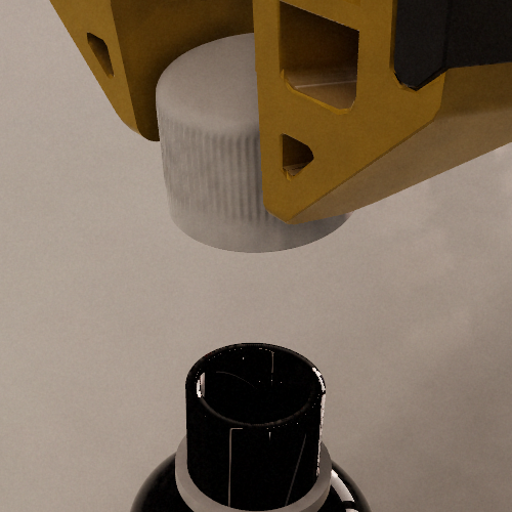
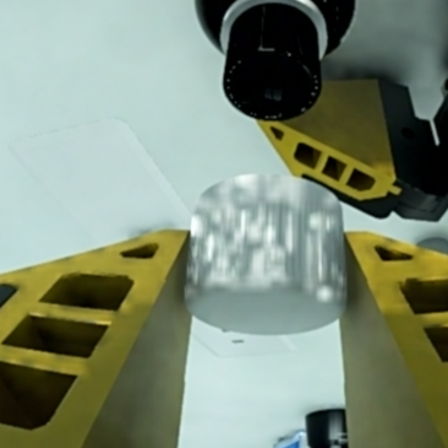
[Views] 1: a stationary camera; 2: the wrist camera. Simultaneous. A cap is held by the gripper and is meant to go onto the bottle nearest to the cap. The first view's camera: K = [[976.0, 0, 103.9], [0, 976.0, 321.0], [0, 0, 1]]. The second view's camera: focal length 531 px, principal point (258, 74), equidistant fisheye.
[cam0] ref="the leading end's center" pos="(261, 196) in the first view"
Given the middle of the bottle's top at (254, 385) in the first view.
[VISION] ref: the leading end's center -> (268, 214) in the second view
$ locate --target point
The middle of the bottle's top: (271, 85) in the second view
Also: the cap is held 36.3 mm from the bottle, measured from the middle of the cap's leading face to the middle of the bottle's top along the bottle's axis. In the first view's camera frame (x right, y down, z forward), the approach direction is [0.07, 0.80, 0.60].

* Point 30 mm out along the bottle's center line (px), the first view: (259, 232)
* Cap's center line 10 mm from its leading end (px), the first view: (258, 136)
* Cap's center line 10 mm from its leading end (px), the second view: (266, 263)
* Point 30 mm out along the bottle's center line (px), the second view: (267, 187)
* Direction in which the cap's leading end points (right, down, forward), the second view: [0.04, -0.71, 0.71]
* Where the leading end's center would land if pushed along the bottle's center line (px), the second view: (273, 86)
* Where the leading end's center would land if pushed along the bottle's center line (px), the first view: (255, 386)
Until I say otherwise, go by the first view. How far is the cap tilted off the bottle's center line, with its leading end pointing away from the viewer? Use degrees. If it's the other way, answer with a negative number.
4.2
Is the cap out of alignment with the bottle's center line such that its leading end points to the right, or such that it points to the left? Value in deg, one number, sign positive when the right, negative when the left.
3.7
